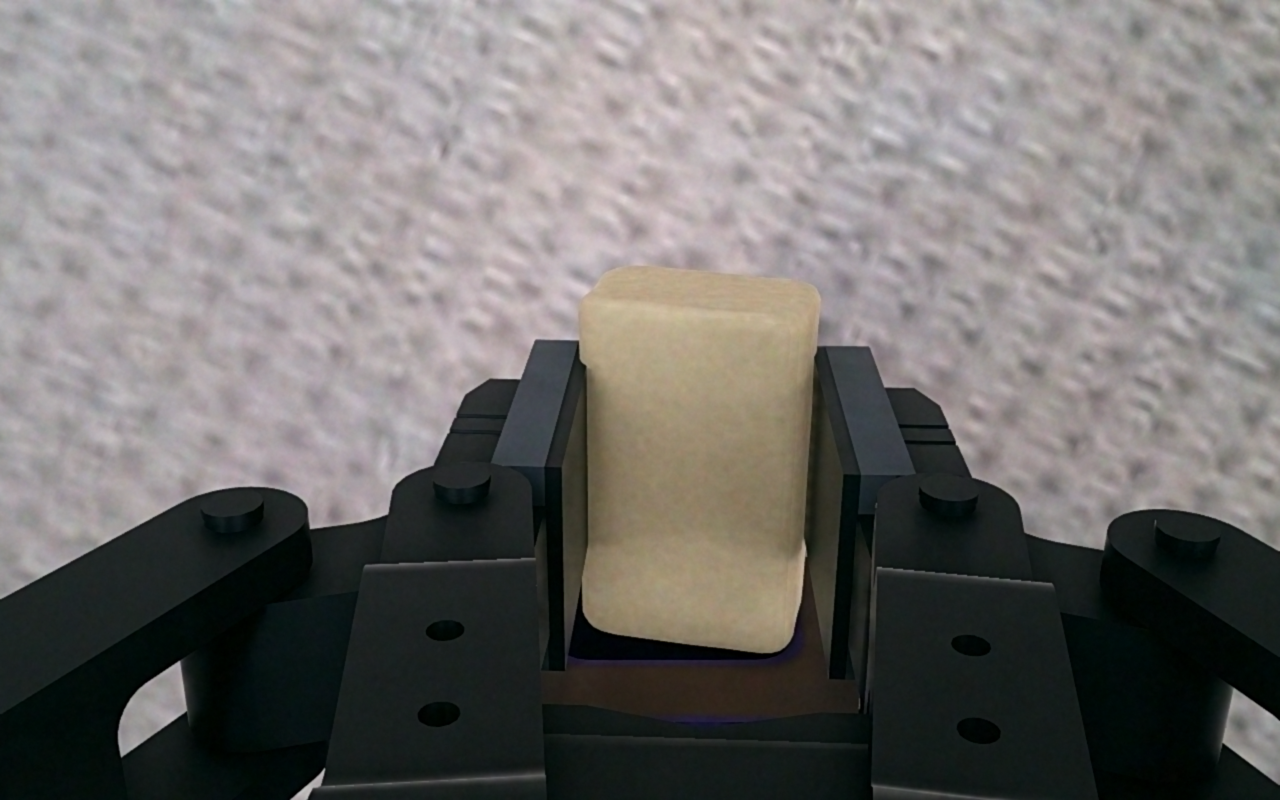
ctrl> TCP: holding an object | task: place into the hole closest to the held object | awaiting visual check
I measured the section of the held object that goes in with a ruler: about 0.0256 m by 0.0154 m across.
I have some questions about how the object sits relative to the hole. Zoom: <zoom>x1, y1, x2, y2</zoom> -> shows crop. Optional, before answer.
<zoom>400, 190, 980, 770</zoom>
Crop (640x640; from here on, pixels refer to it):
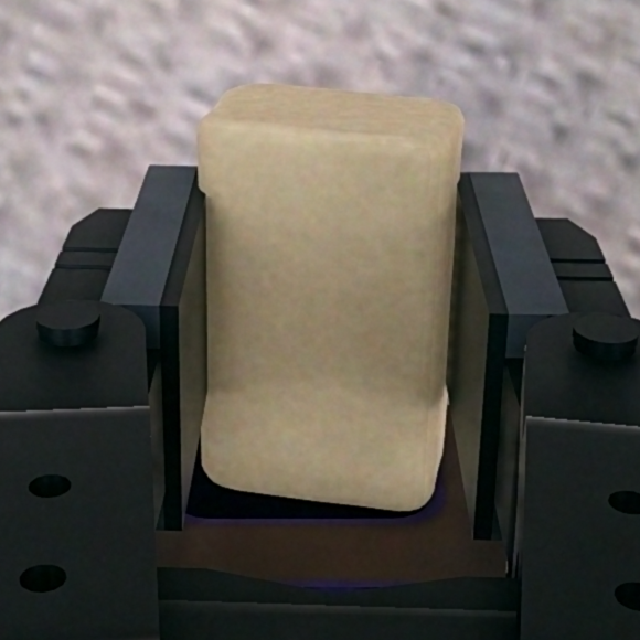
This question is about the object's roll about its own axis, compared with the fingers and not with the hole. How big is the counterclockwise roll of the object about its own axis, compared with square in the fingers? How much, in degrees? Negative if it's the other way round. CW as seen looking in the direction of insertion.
-11
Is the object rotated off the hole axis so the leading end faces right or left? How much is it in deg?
Left, 1°
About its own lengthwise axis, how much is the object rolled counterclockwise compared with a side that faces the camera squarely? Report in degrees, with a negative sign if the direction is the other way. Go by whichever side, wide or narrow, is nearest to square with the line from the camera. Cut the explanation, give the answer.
-11
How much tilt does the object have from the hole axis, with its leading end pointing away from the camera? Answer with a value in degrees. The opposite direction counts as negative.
1
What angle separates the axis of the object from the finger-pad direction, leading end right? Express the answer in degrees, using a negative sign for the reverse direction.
0
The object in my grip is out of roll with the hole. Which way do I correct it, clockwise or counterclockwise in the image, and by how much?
Counterclockwise, by 12°.
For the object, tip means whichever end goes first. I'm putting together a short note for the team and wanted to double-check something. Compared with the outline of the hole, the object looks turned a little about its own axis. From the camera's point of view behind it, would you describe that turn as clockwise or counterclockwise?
Clockwise
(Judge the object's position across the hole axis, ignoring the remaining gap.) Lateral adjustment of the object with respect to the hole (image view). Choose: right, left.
Left
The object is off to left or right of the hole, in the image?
Right
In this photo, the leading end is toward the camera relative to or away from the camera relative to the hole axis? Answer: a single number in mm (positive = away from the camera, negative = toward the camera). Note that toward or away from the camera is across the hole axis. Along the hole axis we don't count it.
0
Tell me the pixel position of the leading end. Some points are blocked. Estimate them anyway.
x=322, y=468
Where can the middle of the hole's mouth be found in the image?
x=301, y=473
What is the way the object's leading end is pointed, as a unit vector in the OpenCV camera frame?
[-0.01, 0.92, 0.40]
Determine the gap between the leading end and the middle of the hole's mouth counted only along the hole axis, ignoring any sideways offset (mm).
1 mm
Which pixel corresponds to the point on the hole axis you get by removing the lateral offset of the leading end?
x=301, y=467
